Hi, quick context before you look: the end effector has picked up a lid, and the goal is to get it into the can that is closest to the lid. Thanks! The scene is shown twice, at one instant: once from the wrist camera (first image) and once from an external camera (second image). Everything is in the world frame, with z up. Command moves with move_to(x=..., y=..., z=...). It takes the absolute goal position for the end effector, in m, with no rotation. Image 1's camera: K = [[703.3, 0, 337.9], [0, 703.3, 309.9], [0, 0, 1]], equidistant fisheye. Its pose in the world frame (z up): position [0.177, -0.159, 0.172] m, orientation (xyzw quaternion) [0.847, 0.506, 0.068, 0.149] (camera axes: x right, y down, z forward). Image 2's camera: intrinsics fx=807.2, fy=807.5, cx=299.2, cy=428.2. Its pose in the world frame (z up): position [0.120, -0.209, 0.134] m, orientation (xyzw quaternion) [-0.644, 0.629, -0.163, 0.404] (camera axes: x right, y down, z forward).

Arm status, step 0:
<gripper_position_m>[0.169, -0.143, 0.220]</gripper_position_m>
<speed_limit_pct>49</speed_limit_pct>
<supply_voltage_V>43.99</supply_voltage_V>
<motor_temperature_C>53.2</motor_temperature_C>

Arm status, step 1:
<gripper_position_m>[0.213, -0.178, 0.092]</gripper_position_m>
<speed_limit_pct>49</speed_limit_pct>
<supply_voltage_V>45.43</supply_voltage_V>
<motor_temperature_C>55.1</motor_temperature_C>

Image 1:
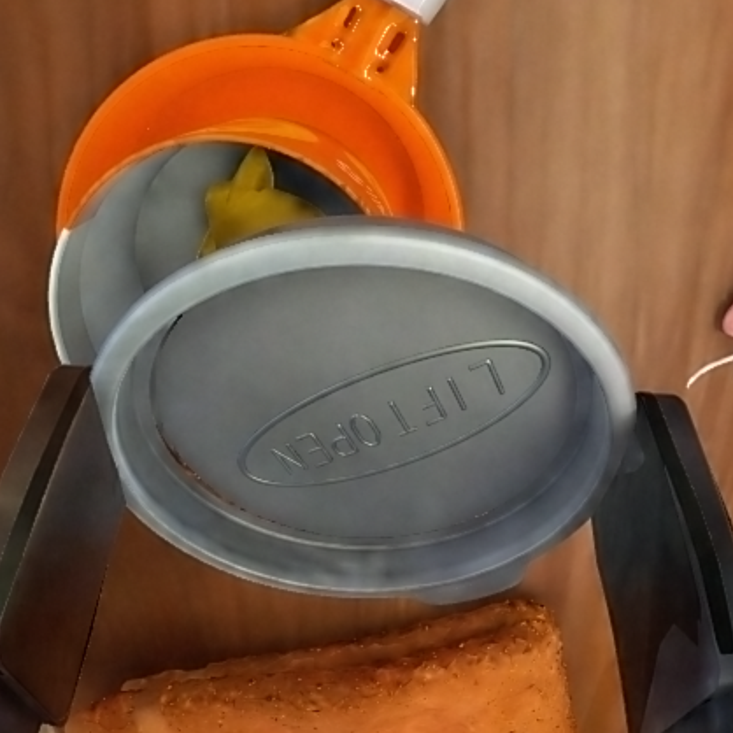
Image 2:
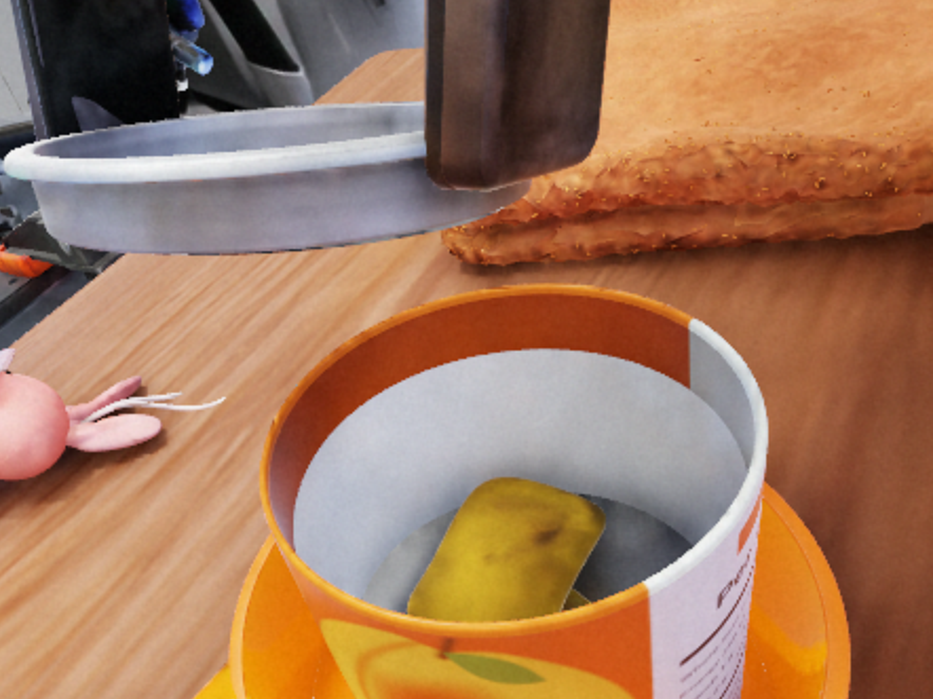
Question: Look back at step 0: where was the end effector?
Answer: [0.169, -0.143, 0.220]
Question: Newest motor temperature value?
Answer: 55.1 C
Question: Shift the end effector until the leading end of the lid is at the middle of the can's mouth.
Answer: move_to(x=0.200, y=-0.199, z=0.062)
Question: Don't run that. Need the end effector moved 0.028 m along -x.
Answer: move_to(x=0.185, y=-0.178, z=0.092)
